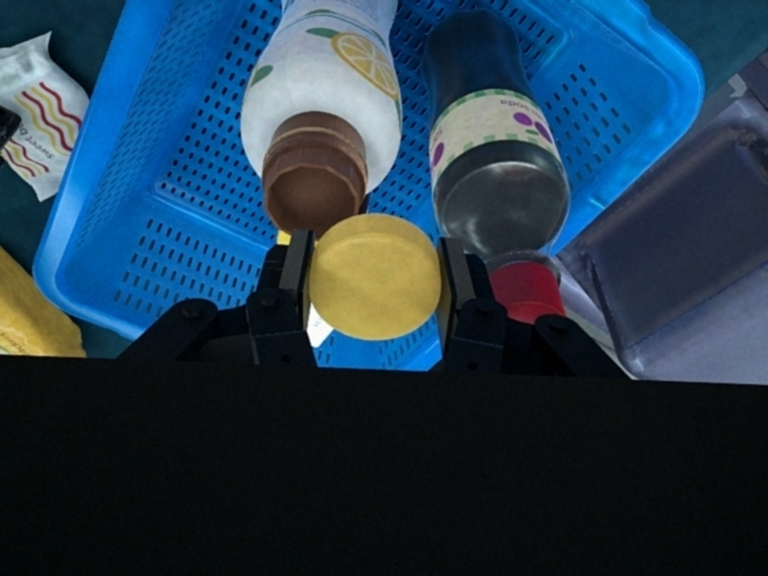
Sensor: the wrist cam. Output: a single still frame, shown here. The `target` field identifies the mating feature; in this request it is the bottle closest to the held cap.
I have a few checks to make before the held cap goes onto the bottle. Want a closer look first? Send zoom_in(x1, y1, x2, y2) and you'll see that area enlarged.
zoom_in(190, 60, 580, 450)
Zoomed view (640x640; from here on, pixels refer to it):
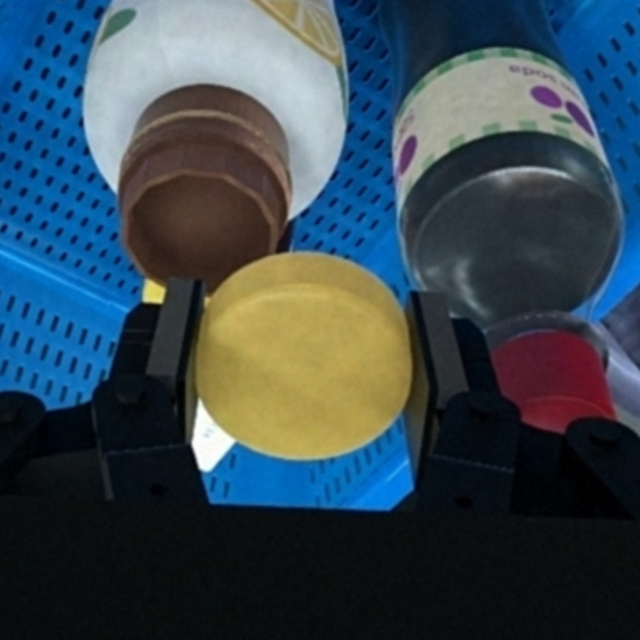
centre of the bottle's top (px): (199, 236)
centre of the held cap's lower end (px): (304, 338)
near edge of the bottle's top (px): (201, 169)
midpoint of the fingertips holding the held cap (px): (303, 340)
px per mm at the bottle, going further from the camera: 3.7
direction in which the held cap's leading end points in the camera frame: [0.00, -0.60, 0.80]
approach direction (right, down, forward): [0.00, -0.69, 0.72]
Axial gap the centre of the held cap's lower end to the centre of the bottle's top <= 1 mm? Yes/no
no
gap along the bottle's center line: 33.3 mm
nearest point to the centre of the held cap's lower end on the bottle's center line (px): (185, 339)
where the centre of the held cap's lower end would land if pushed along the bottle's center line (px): (305, 236)
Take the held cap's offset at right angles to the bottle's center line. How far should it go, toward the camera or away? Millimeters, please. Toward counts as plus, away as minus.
-2.6 mm
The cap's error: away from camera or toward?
Toward the camera.
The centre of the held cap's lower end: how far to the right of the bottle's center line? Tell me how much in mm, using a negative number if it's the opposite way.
22.9
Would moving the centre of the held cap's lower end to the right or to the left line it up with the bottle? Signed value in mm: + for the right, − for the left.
-22.9
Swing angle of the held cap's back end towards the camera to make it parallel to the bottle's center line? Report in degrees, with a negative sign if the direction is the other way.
-6.8
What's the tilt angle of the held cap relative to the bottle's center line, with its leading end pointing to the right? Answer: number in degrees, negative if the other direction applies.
0.6
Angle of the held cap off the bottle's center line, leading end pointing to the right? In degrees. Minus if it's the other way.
0.6
